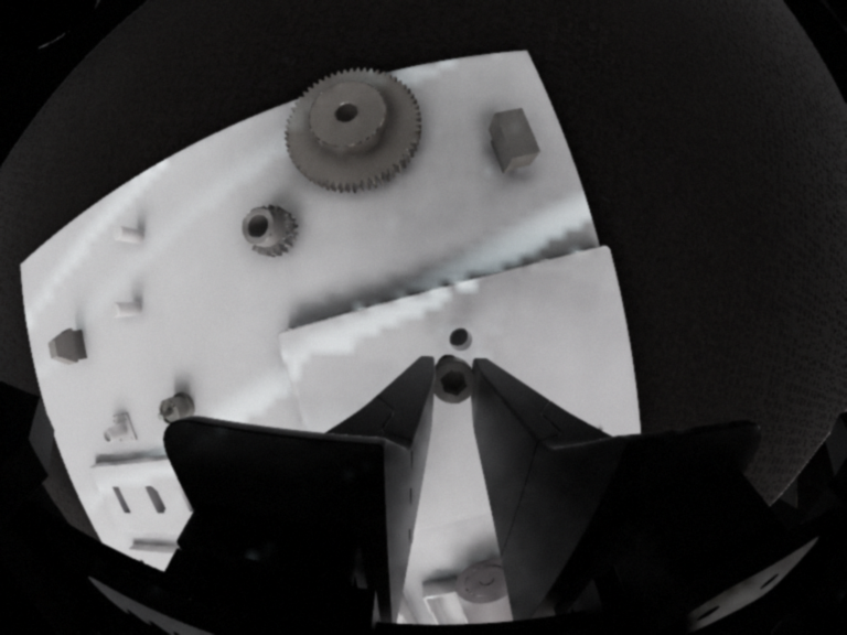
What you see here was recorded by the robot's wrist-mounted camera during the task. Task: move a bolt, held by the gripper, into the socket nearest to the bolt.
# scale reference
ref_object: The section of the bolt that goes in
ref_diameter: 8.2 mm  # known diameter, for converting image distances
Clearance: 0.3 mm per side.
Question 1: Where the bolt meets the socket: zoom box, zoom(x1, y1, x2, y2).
zoom(390, 300, 510, 420)
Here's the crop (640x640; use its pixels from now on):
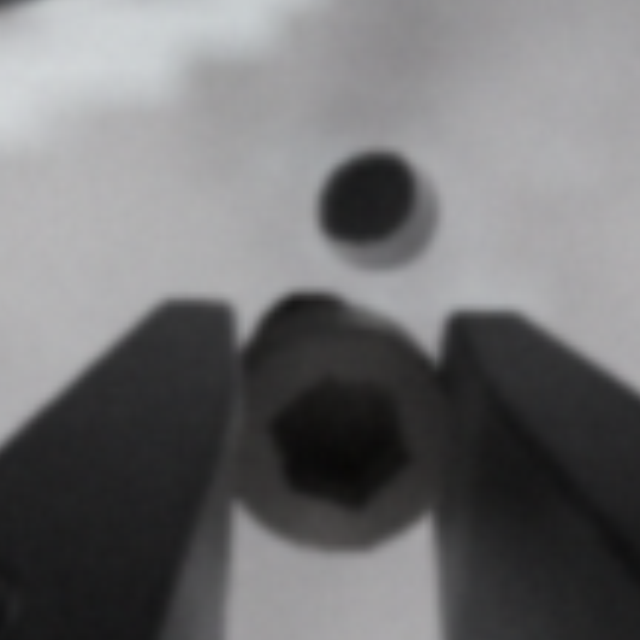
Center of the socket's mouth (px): (378, 210)
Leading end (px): (309, 350)
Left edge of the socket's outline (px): (318, 210)
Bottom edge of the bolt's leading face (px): (309, 409)
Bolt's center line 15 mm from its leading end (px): (324, 393)
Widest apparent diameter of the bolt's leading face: 123 px
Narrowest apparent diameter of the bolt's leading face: 117 px
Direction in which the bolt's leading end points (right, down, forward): [0.01, -0.04, 1.00]
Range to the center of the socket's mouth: 14.7 cm
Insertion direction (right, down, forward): [0.00, -0.06, 1.00]
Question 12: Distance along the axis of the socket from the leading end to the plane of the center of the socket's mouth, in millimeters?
Unclear from nearly end-on: about 6 to 21 mm. A side view would help.
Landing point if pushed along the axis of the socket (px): (296, 313)
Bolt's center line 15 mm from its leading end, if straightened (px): (327, 396)
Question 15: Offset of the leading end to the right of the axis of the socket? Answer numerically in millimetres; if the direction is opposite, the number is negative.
-6.2
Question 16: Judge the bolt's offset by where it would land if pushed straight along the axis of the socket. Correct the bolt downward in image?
No
